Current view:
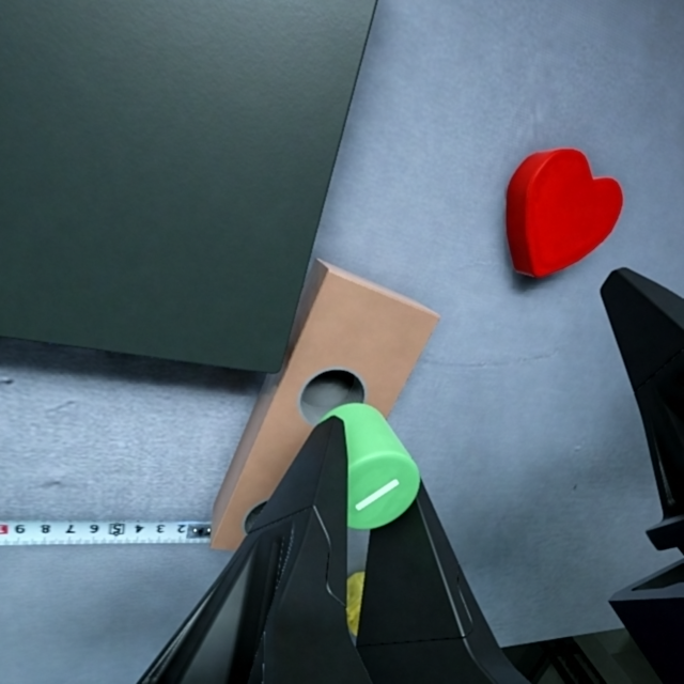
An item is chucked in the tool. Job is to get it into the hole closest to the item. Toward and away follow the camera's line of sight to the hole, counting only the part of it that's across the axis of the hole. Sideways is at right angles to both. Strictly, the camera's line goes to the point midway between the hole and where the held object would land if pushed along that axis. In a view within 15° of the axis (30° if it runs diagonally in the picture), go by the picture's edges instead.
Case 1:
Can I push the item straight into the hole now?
Not yet. Move the item 0.6 mm to the right and 3.5 mm further from the camera. Then push it straight in.
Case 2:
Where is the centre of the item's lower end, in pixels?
(348, 436)
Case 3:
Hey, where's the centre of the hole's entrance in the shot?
(333, 399)
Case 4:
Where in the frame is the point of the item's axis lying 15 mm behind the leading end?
(362, 463)
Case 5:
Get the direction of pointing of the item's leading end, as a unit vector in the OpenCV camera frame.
[-0.28, -0.36, 0.89]
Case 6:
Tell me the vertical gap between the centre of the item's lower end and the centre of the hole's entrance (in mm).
30.8
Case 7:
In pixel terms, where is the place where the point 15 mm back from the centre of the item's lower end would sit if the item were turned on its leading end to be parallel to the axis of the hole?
(361, 464)
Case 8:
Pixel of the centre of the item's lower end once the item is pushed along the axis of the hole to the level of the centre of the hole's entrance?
(329, 393)
